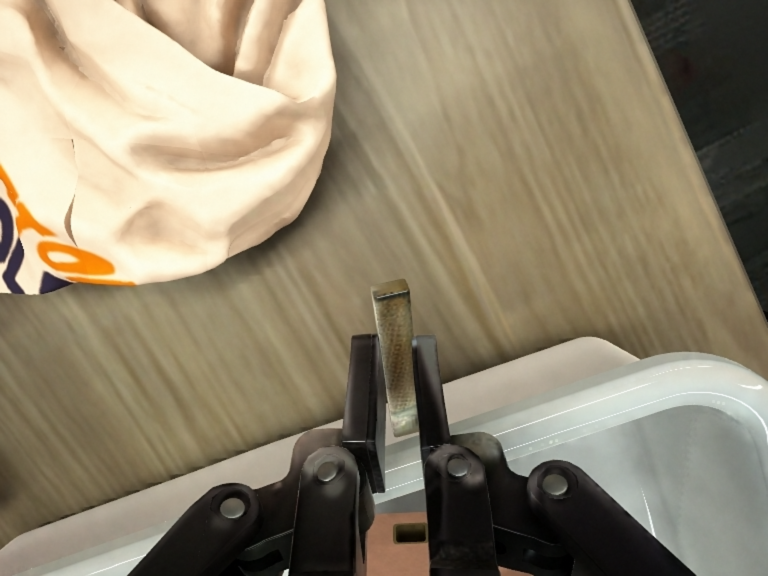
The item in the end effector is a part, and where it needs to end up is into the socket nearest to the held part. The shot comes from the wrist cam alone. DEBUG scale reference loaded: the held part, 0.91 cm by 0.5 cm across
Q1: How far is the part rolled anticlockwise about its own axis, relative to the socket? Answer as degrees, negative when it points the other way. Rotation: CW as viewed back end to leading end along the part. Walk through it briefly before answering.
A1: Across its leading end, its midline runs from [392, 432] to [420, 425]
Matched to the socket, that would run from [392, 429] to [421, 427]
So it's rolled about 13° anticlockwise
Answer: 13
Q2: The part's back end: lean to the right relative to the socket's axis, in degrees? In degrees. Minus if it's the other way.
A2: -1
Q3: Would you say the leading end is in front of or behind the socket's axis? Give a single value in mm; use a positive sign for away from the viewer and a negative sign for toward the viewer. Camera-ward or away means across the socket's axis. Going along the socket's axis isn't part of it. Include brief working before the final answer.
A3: Leading end at [406, 428], socket at [410, 533]
Gap along the axis ≈ 60.1 mm
Pushed straight in, it lands at [415, 538]
Its miss has a component of 5.8 px toward the viewer
Scale that way ≈ 2.45 px/mm
Offset = 5.8 / 2.45 = 2.4 mm
Answer: -2.4
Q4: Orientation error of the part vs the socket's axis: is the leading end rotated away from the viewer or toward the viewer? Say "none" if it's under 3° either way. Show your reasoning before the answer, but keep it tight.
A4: If it were straight, the part would be seen about 42° from end-on
It's seen about 34° from end-on
Its back end leans 42 - 34 = 8° toward the viewer, so its leading end points away from the viewer
Answer: away
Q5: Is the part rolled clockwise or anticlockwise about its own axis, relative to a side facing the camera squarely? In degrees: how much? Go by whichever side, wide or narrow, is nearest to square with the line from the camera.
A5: 9° anticlockwise
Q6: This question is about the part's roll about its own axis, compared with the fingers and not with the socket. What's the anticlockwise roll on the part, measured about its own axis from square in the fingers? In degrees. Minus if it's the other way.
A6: 14
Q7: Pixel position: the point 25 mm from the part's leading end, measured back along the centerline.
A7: [400, 378]
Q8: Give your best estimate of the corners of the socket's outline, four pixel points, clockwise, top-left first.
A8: [395, 525], [425, 524], [426, 541], [396, 542]
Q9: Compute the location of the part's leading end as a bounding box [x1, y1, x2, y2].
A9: [390, 419, 422, 438]
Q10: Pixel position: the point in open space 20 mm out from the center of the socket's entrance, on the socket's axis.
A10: [407, 500]
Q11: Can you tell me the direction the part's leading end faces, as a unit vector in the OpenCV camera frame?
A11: [0.10, 0.75, 0.66]
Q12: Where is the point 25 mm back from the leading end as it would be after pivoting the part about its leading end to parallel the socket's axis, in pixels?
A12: [401, 369]
